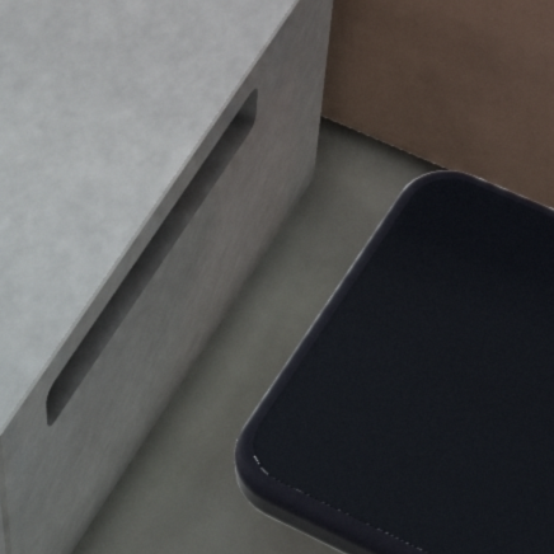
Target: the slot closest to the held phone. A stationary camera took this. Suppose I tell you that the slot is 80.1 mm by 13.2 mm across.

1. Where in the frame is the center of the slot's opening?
(156, 251)
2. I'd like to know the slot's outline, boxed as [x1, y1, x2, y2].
[45, 81, 258, 432]
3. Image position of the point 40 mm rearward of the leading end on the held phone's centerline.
(525, 408)
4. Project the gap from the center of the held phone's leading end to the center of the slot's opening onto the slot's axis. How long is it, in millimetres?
34.6 mm
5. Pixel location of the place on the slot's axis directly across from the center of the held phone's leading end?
(323, 328)
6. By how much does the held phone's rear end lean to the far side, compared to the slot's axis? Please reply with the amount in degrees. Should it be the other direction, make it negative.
-5.3
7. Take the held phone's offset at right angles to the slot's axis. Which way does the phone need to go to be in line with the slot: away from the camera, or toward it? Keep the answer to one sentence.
It needs to go away from the camera.
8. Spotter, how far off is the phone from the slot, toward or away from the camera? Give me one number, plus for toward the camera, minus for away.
+4.3 mm
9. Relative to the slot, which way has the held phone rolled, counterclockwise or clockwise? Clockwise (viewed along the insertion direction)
counterclockwise
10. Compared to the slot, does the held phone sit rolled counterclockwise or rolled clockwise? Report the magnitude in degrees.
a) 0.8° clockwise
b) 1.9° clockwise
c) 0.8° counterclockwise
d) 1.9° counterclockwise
d
